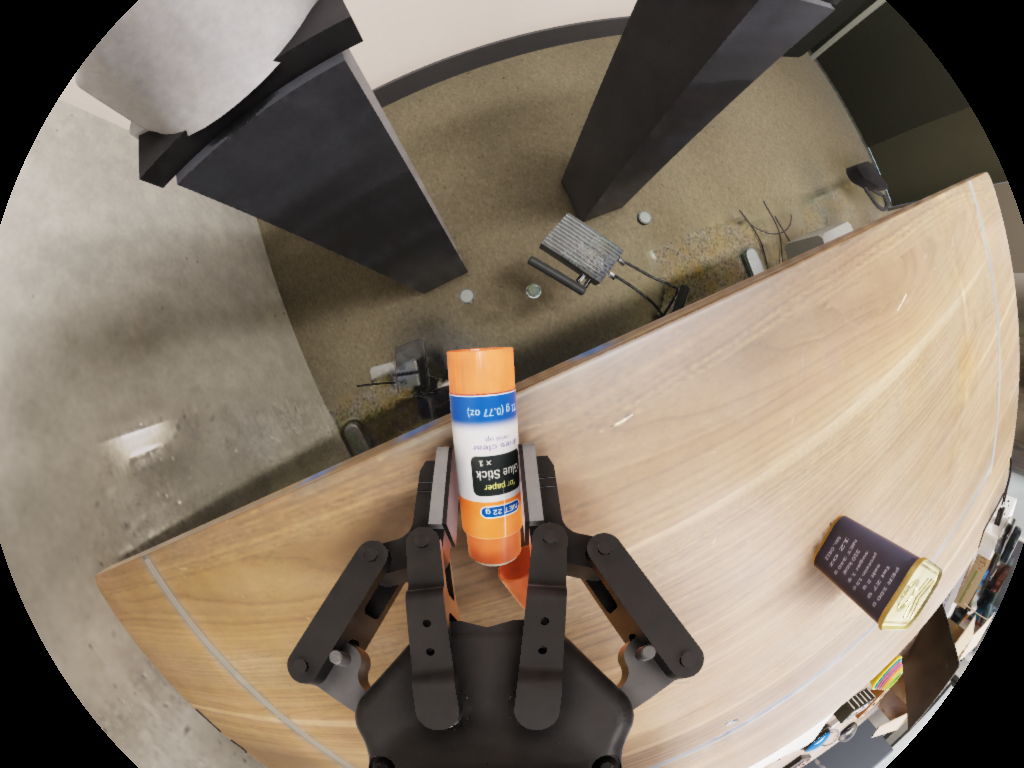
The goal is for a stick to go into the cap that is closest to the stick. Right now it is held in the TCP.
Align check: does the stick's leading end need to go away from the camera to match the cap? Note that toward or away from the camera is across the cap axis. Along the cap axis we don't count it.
Yes
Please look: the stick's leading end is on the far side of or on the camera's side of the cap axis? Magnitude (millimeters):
5.2 mm to the camera's side
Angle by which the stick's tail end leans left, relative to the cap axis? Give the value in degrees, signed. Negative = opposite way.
-25
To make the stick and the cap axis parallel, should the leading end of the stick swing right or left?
Right
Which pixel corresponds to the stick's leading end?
(495, 553)
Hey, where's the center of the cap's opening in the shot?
(521, 562)
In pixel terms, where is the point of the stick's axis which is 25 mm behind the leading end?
(491, 508)
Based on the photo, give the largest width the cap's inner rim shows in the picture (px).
49
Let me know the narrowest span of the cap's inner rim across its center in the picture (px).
25
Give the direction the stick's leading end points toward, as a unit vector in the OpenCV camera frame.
[0.05, 0.99, 0.13]
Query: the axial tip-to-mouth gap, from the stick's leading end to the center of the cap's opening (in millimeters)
15.3
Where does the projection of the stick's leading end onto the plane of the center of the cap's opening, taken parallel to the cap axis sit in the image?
(510, 575)
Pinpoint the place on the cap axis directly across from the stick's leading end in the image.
(506, 540)
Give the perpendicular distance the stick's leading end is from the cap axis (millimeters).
9.5
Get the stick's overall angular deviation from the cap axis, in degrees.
26
